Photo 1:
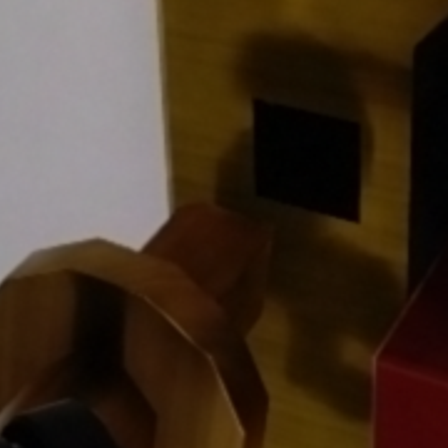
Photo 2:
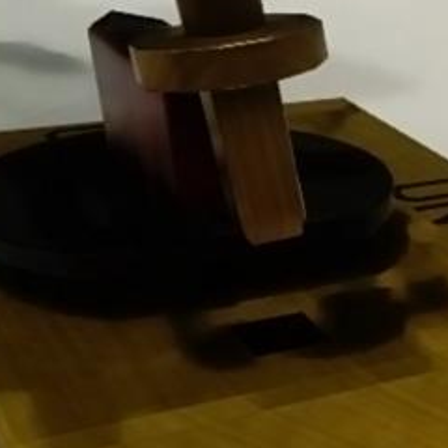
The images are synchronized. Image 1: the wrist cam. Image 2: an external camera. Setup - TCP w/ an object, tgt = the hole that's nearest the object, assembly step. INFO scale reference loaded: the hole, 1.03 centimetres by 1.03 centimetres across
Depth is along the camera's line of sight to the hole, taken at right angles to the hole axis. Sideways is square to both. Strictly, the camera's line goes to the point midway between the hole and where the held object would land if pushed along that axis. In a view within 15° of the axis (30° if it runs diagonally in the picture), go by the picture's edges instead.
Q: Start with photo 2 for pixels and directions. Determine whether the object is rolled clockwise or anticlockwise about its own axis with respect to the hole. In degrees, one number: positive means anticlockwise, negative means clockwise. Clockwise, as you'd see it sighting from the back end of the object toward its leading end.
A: -6
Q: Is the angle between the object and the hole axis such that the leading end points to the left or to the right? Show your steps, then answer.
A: Leading end at (271, 234)
20 mm back along its center line: (238, 86)
If it were straight, that would be at (256, 87)
The difference has a component of 18.4 px to the left
At about 7.8 px/mm, that's 18.4 / 7.8 = 2.4 mm
Its back end leans asin(2.4 / 20) = 7° that way, so its leading end points to the right
Answer: Right
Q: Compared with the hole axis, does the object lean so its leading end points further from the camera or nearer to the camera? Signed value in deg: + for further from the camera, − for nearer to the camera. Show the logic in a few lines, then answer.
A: If it were straight, the object would be seen about 70° from end-on
It's seen about 73° from end-on
Its back end leans 73 - 70 = 3° further from the camera, so its leading end points nearer to the camera
Answer: -3
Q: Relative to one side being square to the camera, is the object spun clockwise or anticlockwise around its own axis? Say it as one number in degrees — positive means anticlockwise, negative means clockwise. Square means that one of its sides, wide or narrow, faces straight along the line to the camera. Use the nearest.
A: +10
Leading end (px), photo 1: (234, 244)
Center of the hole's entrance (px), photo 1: (306, 160)
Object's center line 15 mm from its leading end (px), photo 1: (164, 329)
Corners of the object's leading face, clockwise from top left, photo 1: (199, 194), (279, 220), (269, 294), (191, 267)
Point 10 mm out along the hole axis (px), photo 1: (261, 212)
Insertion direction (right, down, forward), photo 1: [0.49, -0.38, 0.78]
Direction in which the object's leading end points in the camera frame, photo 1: [0.42, -0.31, 0.85]
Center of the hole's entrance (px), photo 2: (279, 333)
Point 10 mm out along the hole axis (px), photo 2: (273, 270)
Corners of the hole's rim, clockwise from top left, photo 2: (233, 326), (300, 314), (326, 340), (257, 354)
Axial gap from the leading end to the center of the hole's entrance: 15.4 mm
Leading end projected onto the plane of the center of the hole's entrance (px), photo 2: (281, 333)
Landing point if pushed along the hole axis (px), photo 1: (304, 162)
